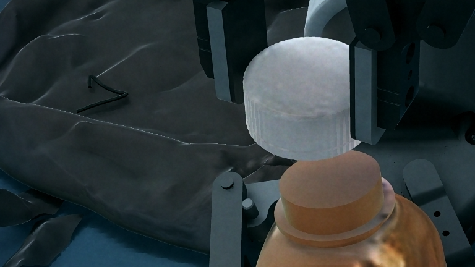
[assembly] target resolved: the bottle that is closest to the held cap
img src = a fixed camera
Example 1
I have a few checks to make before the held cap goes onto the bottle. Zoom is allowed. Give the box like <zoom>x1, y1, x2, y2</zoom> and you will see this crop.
<zoom>210, 7, 470, 267</zoom>
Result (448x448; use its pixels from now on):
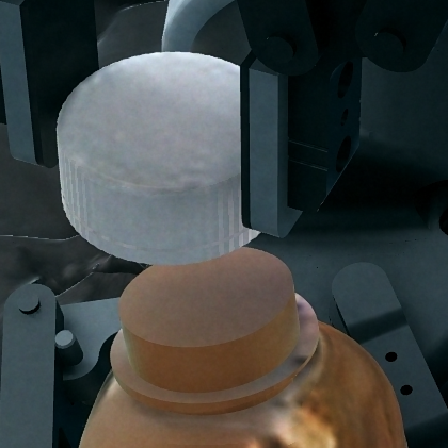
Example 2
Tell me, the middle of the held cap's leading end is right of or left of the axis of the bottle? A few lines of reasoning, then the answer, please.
Lower end at (171, 191), bottle at (205, 294)
Gap along the axis ≈ 23.0 mm
Pushed straight on, it lands at (192, 298)
Its miss has a component of 13.5 px left
Scale that way ≈ 5.53 px/mm
Offset = 13.5 / 5.53 = 2.4 mm
Final answer: left
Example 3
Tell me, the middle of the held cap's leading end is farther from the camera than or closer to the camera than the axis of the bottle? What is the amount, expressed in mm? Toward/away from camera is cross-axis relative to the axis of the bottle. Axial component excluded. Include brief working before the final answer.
Lower end at (171, 191), bottle at (205, 294)
Gap along the axis ≈ 23.0 mm
Pushed straight on, it lands at (192, 298)
Its miss has a component of 1.0 px closer to the camera
Scale that way ≈ 3.05 px/mm
Offset = 1.0 / 3.05 = 0.3 mm
Final answer: closer, 0.3 mm
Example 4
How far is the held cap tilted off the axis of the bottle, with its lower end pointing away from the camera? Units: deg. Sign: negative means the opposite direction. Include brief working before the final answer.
Lower end at (171, 191)
10 mm back along its center line: (169, 148)
If it were straight, that would be at (162, 143)
The difference has a component of 5.2 px closer to the camera
At about 2.88 px/mm, that's 5.2 / 2.88 = 1.8 mm
Its upper end leans asin(1.8 / 10) = 10° that way, so its lower end points farther from the camera
Final answer: 10
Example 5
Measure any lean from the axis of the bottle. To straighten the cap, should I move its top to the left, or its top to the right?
Top to the left
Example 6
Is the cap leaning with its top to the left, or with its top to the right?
Top to the right
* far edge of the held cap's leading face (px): (160, 122)
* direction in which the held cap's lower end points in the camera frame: [0.07, 0.74, 0.67]
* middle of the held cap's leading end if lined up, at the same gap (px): (184, 188)
